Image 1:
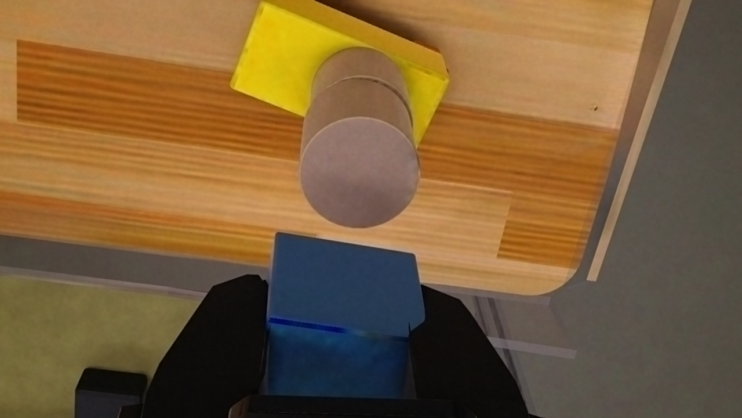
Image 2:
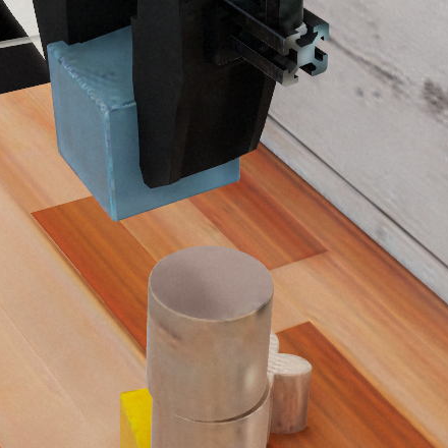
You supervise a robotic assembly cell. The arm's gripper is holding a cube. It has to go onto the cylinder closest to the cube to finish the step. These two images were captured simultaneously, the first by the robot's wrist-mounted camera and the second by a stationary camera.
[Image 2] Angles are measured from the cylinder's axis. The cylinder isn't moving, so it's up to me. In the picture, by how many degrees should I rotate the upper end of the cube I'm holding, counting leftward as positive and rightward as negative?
-3°
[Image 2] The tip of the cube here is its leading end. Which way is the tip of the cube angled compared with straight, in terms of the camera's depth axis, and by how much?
Away from the camera, 3°
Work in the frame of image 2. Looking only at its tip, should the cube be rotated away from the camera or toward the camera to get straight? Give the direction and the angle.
Toward the camera, 3°
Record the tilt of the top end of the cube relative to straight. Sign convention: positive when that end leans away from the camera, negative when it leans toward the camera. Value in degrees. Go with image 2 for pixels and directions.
-3°
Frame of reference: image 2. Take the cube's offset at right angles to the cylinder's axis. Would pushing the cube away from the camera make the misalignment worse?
No
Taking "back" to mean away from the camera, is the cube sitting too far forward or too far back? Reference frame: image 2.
too far forward
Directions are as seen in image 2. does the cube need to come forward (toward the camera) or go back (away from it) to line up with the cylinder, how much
back, 4.1 mm
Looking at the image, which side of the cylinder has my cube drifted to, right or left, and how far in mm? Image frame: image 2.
Left, 15.2 mm
